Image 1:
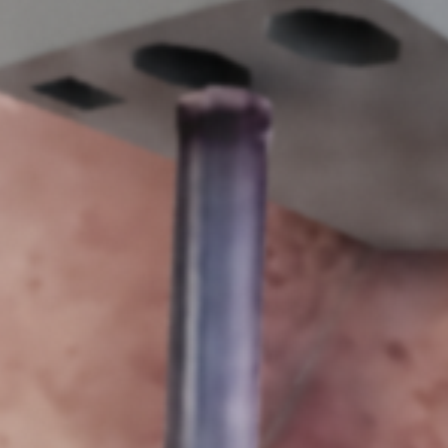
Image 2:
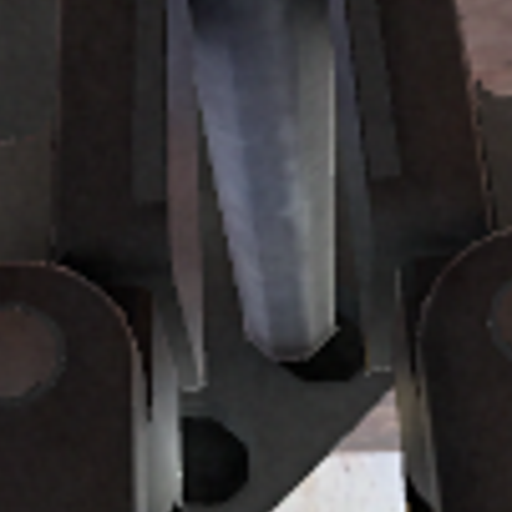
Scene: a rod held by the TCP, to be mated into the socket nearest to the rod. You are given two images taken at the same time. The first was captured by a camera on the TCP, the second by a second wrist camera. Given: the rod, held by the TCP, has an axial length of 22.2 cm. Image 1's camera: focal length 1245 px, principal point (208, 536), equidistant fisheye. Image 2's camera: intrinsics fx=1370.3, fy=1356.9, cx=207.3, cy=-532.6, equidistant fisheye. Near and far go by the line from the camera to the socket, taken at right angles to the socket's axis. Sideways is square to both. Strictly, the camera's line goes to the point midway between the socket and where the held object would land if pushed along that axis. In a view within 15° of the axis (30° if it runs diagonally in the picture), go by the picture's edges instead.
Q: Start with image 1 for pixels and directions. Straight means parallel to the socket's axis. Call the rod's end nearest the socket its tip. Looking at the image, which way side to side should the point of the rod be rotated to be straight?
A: Right
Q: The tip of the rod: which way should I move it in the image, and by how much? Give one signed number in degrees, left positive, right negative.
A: -8°
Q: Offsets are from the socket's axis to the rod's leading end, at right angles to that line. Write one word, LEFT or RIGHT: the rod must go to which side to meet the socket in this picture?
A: LEFT
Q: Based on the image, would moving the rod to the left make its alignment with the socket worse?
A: No
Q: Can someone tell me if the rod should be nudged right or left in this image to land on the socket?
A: It should be nudged left.
